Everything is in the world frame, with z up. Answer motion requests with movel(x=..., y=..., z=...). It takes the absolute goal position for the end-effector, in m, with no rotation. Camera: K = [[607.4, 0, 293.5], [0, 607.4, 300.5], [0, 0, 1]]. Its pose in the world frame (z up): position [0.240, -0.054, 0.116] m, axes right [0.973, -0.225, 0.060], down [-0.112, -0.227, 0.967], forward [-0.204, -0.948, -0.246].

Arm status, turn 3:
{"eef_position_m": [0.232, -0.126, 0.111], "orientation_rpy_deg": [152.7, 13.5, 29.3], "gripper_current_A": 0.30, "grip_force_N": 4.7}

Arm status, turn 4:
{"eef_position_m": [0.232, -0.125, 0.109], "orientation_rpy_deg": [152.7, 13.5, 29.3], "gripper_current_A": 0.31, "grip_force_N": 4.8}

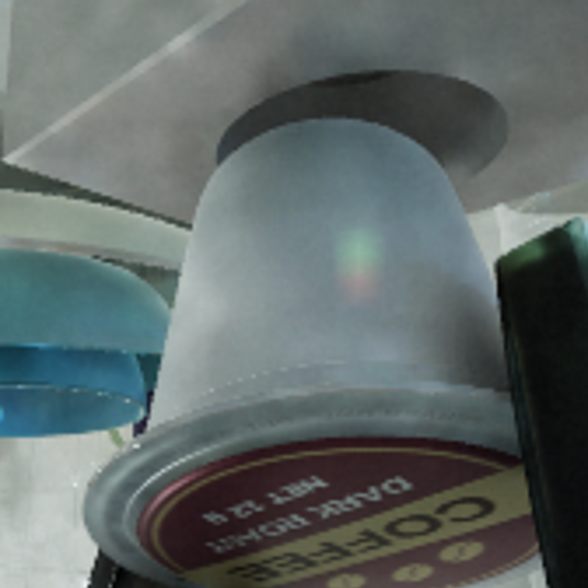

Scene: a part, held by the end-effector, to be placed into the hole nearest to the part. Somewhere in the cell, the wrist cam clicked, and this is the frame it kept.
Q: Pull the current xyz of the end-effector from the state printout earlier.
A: [0.232, -0.125, 0.109]
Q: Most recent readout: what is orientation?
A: [152.7, 13.5, 29.3]
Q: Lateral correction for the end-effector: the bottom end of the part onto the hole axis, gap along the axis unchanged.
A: movel(x=0.238, y=-0.123, z=0.109)
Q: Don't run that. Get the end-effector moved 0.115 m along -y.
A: movel(x=0.232, y=-0.240, z=0.109)
